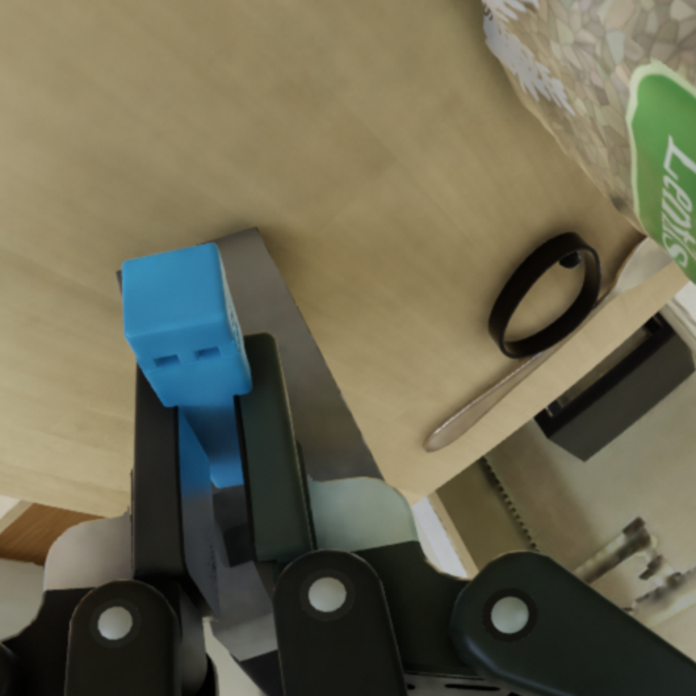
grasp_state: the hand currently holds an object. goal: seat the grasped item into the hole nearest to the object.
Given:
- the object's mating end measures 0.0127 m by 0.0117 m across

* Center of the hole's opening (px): (254, 519)
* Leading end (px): (244, 458)
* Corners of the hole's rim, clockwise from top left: (201, 498), (282, 470), (309, 540), (223, 570)
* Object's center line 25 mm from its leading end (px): (223, 410)
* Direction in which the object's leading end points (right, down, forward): [0.14, 0.53, 0.84]
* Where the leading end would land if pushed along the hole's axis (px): (246, 465)
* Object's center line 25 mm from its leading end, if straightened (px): (222, 389)
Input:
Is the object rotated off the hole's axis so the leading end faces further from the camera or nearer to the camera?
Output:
Further
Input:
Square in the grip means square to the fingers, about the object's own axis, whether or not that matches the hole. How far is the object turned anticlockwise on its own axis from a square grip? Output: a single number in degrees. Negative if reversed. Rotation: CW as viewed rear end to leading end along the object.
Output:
1
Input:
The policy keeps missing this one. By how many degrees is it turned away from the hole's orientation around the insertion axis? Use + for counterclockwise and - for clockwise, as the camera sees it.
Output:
-10°
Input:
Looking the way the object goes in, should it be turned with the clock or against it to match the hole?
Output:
Against it
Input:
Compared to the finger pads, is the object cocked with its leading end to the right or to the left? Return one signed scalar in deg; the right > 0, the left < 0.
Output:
0
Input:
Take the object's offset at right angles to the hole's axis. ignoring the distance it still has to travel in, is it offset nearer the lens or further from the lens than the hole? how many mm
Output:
further from the lens, 11.7 mm
